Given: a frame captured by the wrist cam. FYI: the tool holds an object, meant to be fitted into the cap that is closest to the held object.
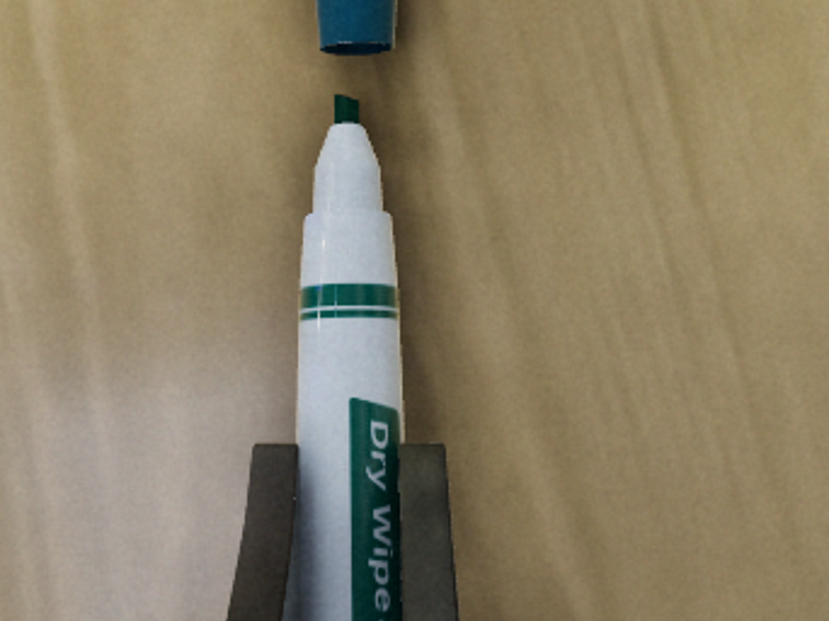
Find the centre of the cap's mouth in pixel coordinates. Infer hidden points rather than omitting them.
(357, 48)

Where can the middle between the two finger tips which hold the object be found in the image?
(351, 479)

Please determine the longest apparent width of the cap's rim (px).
70

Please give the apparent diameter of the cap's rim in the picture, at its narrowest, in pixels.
13

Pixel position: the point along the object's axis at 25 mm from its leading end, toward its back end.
(345, 221)

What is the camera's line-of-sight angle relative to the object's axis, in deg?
68

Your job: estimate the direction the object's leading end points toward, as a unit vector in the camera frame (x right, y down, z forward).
[-0.01, -0.95, 0.30]

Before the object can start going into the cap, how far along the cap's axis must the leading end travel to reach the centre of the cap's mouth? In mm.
7.4 mm

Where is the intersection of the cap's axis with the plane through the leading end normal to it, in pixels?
(358, 88)

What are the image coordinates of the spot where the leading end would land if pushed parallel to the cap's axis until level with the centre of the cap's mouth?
(343, 53)

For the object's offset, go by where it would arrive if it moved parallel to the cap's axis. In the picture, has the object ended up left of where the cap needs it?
Yes

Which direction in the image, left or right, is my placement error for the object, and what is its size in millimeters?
Left, 2.6 mm

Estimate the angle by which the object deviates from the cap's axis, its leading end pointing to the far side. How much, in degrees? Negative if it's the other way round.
+15

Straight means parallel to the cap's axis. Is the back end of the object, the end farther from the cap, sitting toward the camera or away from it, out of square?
Toward the camera

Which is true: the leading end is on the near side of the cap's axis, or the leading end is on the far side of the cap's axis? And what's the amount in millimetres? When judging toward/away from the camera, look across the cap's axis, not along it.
Hard to tell from this view: probably between 3.0 mm to the near side and 8.0 mm to the far side. A closer look or another angle would help.
